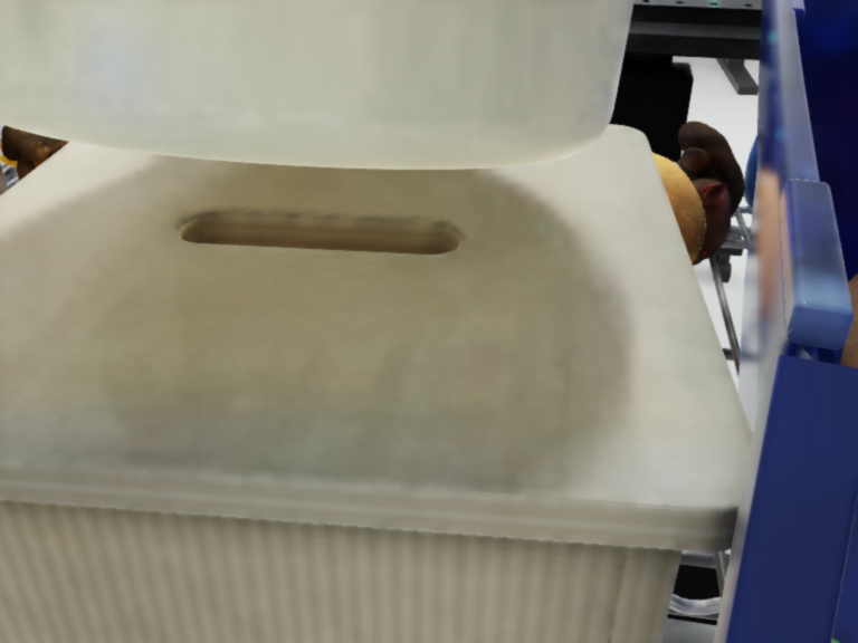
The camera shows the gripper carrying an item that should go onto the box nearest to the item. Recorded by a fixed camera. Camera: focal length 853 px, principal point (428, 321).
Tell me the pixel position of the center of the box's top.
(319, 230)

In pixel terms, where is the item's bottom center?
(297, 126)

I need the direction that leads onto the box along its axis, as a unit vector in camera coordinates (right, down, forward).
[-0.01, 0.85, 0.53]

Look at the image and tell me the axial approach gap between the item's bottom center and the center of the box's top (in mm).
21.9

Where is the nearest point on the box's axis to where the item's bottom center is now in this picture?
(313, 128)

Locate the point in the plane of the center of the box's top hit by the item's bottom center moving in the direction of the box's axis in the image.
(305, 227)

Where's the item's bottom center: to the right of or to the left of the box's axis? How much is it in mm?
3.1 mm left

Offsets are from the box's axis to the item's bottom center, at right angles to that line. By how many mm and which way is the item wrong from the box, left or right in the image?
3.1 mm left

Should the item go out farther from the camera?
No

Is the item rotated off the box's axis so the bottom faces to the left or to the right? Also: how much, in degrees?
6° left

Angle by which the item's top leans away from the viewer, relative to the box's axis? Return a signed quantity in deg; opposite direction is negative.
13

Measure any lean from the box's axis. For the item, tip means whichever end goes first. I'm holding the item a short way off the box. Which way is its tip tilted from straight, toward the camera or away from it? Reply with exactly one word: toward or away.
toward
